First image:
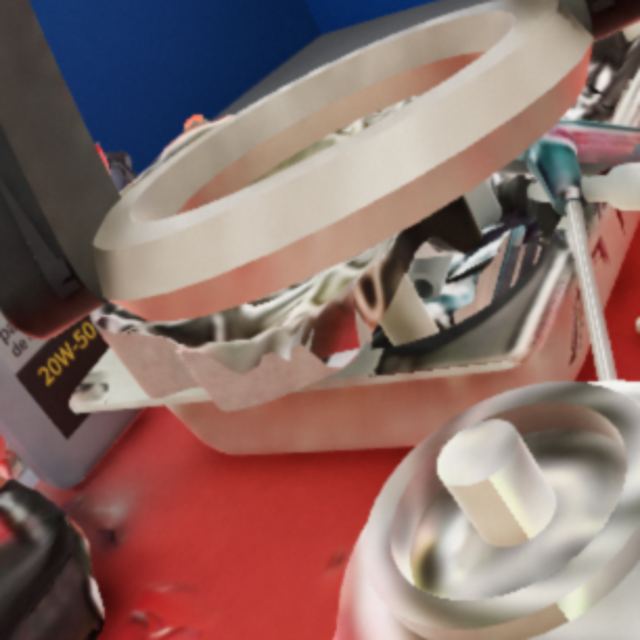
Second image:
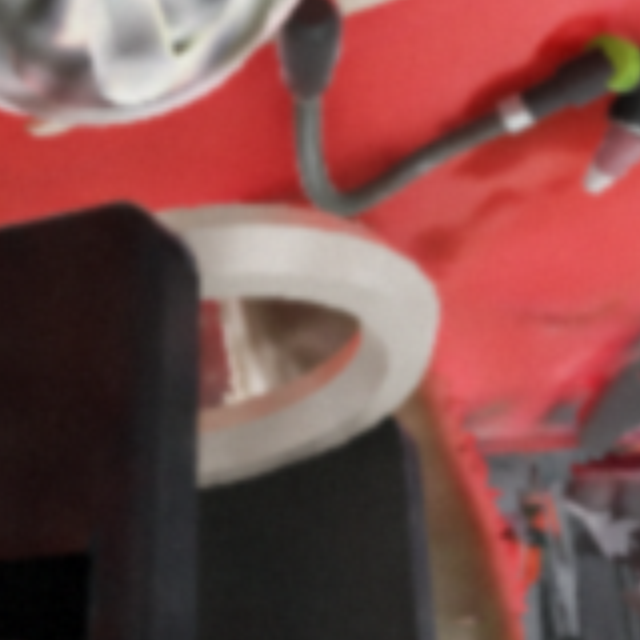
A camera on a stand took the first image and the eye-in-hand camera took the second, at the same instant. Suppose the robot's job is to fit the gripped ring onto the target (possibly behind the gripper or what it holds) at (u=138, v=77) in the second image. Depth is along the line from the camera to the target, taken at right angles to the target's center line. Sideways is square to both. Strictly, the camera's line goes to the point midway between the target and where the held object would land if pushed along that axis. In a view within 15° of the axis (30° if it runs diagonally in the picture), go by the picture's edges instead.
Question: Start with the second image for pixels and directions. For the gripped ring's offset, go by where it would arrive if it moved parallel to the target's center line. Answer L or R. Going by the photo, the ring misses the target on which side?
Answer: L

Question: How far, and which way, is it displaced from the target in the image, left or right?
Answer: 2.0 mm left

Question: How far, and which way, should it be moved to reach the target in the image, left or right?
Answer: 2.0 mm right

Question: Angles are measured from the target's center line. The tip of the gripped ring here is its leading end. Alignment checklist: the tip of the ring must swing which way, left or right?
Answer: left

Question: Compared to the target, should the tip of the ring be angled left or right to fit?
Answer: Left.

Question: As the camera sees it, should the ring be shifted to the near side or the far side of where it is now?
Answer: the far side
